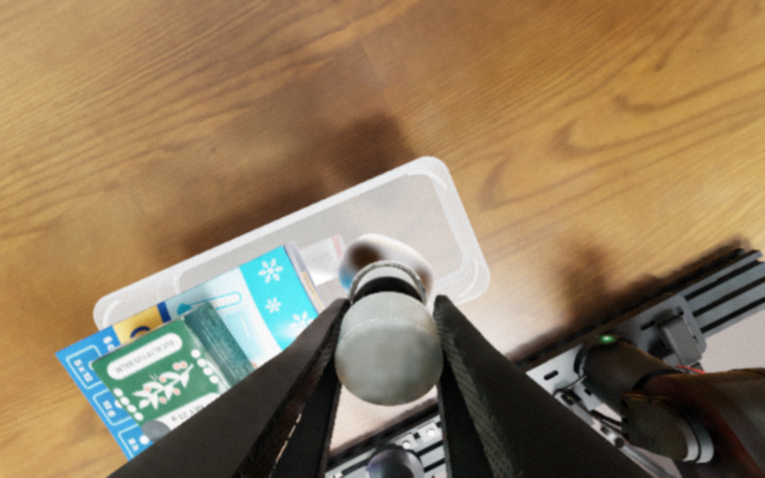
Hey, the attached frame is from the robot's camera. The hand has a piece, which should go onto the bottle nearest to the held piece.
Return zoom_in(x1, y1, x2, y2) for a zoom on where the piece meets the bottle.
zoom_in(300, 220, 510, 430)
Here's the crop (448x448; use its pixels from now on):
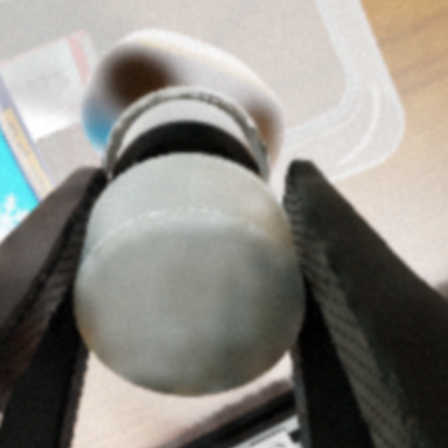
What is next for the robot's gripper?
Tilt the piece's back end 13° toward the camera, pivoting on its leading end. Move the piece 6 mm toward the camera. Then slide it straight on.
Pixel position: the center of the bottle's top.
[186, 198]
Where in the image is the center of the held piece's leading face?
[188, 243]
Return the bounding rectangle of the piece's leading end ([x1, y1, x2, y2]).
[87, 152, 290, 324]
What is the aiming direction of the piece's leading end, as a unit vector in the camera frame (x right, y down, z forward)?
[0.02, -0.31, 0.95]
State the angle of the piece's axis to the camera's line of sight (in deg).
37
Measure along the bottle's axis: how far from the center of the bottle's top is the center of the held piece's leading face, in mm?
4 mm
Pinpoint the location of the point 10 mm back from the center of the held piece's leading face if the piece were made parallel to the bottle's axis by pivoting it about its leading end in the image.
[189, 275]
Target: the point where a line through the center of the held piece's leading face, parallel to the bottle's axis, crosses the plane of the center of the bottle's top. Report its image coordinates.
[188, 232]
